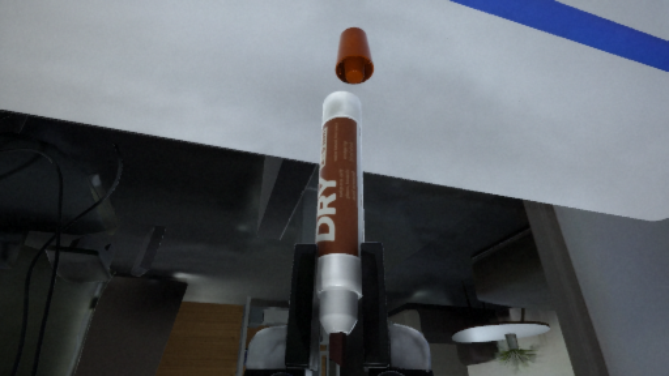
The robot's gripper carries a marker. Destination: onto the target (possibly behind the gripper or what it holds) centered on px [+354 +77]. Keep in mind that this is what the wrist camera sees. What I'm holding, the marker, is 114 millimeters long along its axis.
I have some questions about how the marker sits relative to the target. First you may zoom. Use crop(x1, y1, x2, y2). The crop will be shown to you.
crop(270, 50, 410, 190)
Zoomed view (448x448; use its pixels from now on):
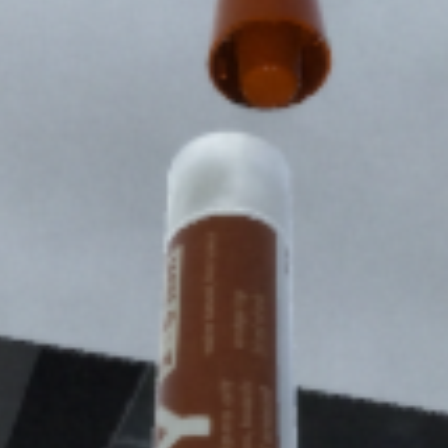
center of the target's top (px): (270, 89)
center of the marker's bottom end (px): (229, 176)
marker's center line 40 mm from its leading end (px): (225, 386)
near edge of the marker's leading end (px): (227, 129)
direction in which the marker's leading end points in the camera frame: [0.02, -0.81, 0.59]
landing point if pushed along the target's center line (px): (228, 101)

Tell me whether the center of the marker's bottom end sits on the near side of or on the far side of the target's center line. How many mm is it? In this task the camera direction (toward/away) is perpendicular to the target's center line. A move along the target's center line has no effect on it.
far side, 2.1 mm

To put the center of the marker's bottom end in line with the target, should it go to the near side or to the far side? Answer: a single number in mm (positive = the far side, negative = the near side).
-2.1

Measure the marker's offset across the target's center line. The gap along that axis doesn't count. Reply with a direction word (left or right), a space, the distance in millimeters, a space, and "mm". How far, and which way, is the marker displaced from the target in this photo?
left 6.4 mm

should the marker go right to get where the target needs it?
yes

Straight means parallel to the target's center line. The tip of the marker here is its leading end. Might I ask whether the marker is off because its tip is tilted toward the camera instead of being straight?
No
